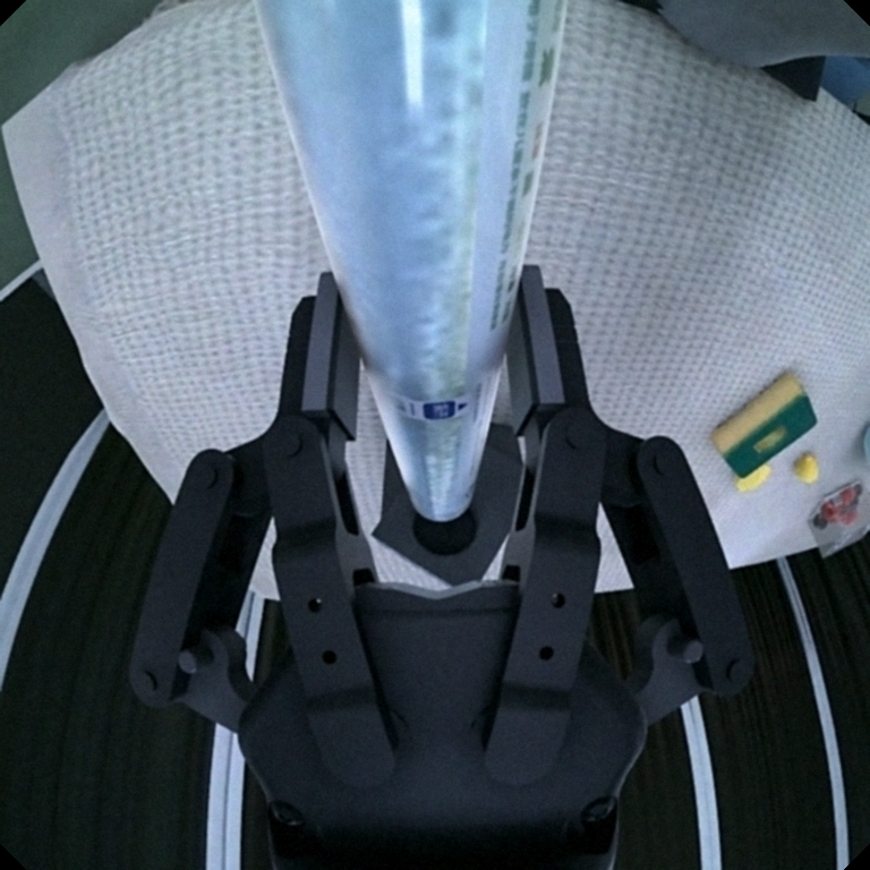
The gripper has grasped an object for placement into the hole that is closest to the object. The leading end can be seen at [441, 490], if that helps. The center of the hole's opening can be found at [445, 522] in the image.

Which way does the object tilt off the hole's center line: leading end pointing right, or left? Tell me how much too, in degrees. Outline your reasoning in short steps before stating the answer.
Leading end at [441, 490]
50 mm back along its center line: [439, 464]
If it were straight, that would be at [442, 463]
The difference has a component of 2.4 px left
At about 2.07 px/mm, that's 2.4 / 2.07 = 1.2 mm
Its rear end leans asin(1.2 / 50) = 1° that way, so its leading end points right
Final answer: 1° right
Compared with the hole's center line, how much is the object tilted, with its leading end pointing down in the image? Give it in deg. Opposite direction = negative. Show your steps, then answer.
Leading end at [441, 490]
50 mm back along its center line: [439, 464]
If it were straight, that would be at [442, 463]
The difference has a component of 1.1 px down in the image
At about 1.95 px/mm, that's 1.1 / 1.95 = 0.6 mm
Its rear end leans asin(0.6 / 50) = 1° that way, so its leading end points up in the image
Final answer: -1
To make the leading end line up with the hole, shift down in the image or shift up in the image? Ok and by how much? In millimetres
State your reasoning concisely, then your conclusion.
Leading end at [441, 490], hole at [445, 522]
Gap along the axis ≈ 5.2 mm
Pushed straight in, it lands at [441, 493]
Its miss has a component of 29.0 px up in the image
Scale that way ≈ 1.61 px/mm
Offset = 29.0 / 1.61 = 18.0 mm
Final answer: 18.0 mm down
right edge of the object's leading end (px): [472, 490]
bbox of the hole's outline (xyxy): [411, 489, 479, 555]
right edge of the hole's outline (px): [479, 521]
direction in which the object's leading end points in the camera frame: [0.03, 0.38, 0.92]
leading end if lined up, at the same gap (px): [445, 520]
